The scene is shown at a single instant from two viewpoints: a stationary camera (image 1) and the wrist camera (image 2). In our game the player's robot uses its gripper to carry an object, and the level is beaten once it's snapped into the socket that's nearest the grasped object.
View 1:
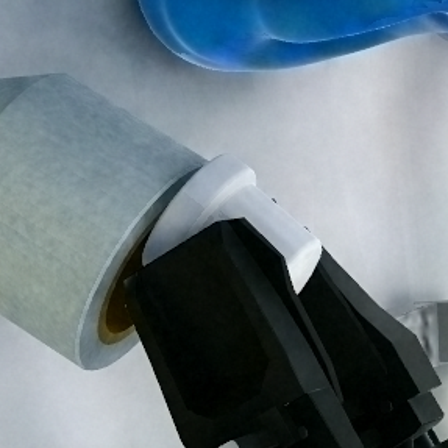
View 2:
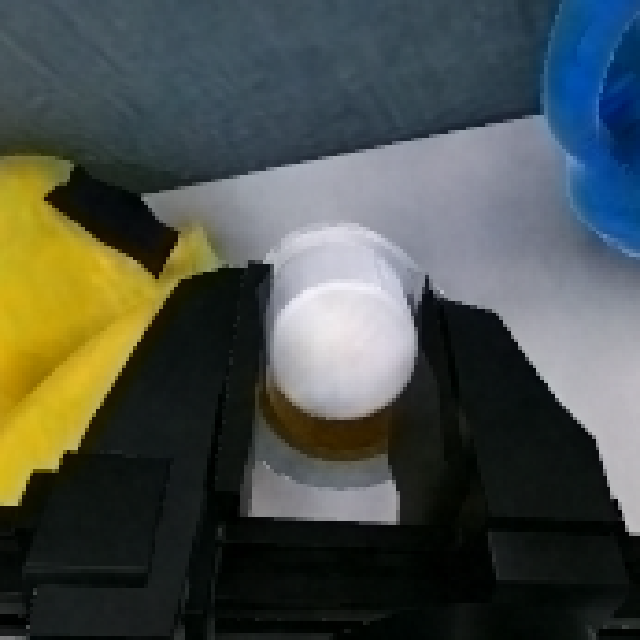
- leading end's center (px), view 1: (186, 209)
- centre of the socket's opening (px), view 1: (151, 268)
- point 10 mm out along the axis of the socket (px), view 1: (196, 297)
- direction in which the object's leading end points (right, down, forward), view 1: [-0.76, -0.60, 0.25]
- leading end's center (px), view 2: (333, 298)
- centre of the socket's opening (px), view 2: (346, 376)
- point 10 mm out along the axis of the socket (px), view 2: (349, 397)
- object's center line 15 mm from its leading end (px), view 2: (339, 331)
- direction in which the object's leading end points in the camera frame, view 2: [-0.12, -0.38, 0.92]
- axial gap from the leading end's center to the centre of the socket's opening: 1.9 mm
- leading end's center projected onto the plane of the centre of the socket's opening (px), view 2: (332, 296)
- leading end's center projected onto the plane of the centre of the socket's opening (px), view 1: (177, 204)

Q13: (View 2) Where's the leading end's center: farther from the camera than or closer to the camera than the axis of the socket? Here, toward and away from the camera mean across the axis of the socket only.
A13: closer

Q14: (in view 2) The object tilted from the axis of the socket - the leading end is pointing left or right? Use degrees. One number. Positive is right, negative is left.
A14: 0

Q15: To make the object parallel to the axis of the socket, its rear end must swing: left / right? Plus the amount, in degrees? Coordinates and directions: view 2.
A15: 0 degrees

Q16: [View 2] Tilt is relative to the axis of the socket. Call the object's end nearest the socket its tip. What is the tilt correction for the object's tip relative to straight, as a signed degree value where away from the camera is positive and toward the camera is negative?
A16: +6°

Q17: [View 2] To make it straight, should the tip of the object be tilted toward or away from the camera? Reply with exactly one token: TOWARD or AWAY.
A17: AWAY
